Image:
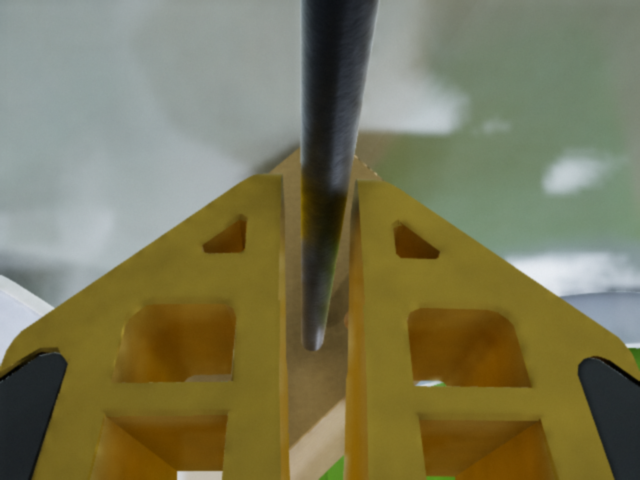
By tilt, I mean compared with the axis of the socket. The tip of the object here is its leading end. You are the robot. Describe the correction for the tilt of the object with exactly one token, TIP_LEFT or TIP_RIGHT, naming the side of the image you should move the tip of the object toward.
TIP_RIGHT
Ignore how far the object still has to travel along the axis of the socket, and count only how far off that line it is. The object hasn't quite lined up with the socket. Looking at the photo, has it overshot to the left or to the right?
It has overshot to the left.
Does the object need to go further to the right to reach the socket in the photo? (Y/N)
Y
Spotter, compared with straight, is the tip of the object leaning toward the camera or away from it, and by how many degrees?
Away from the camera, 4°
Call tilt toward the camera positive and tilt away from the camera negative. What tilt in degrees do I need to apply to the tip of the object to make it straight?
+4°
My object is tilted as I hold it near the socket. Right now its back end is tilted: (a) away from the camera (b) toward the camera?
b
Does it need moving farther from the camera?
Yes.
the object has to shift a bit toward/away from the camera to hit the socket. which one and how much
away, 2.4 mm
